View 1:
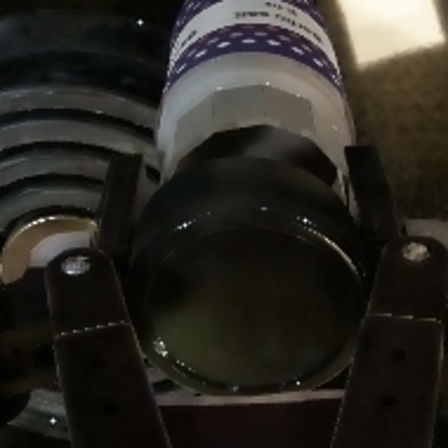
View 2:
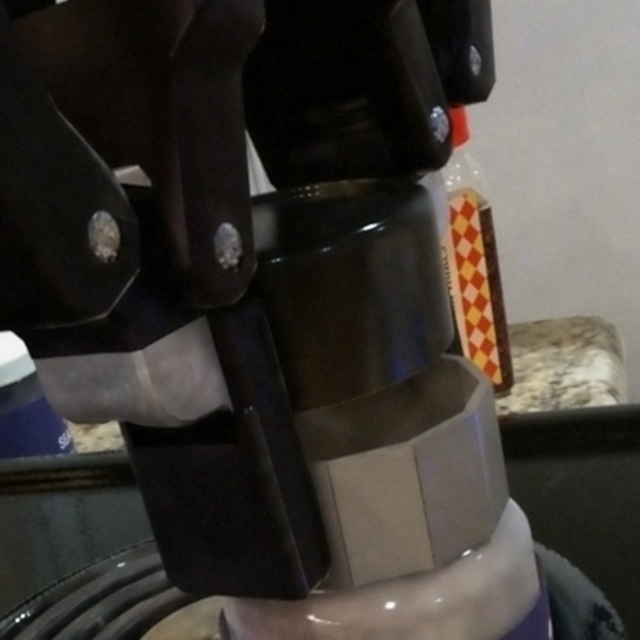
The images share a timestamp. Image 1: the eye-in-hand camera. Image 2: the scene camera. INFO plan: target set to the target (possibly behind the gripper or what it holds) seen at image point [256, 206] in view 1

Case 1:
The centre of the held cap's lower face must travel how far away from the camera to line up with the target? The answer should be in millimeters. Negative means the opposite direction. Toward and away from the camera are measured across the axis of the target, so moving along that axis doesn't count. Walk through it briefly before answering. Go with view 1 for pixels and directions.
View 1: leading end at [245, 253], target at [256, 206]
View 2: leading end at [289, 365], target at [339, 402]
Let g be the gap along the axis, d the offset away from view 1's camera, and s the offset to the right in view 1
s ≈ -2.4 mm
In view 1 it looks 9.2 mm out along the axis: 0.5 g + 0.86 d + 0.01 s = 9.2
In view 2 it looks 6.5 mm out along the axis: 0.93 g + 0.19 d - 0.3 s = 6.5
Solving: g = 4.6 mm, d = 8.1 mm
Answer: -8.1

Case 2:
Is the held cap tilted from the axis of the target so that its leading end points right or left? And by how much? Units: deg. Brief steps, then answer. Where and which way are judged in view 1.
Leading end at [245, 253]
20 mm back along its center line: [248, 312]
If it were straight, that would be at [247, 314]
The difference has a component of 1.0 px right
At about 5.62 px/mm, that's 1.0 / 5.62 = 0.2 mm
Its rear end leans asin(0.2 / 20) = 1° that way, so its leading end points left
Answer: Left, 1°

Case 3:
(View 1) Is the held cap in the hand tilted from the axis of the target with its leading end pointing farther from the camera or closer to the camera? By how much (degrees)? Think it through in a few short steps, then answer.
If it were straight, the held cap would be seen about 33° from end-on
It's seen about 32° from end-on
Its rear end leans 33 - 32 = 1° closer to the camera, so its leading end points farther from the camera
Answer: Farther, 1°
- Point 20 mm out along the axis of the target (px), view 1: [258, 262]
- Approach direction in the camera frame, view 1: [-0.04, -0.33, 0.94]
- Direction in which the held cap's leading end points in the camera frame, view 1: [-0.04, -0.31, 0.95]
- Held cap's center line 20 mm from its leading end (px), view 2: [260, 225]
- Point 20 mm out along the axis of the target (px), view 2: [309, 259]
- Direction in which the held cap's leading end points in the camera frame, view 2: [0.23, 0.91, 0.34]
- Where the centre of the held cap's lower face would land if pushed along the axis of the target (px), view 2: [295, 394]
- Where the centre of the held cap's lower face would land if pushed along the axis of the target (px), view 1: [245, 241]
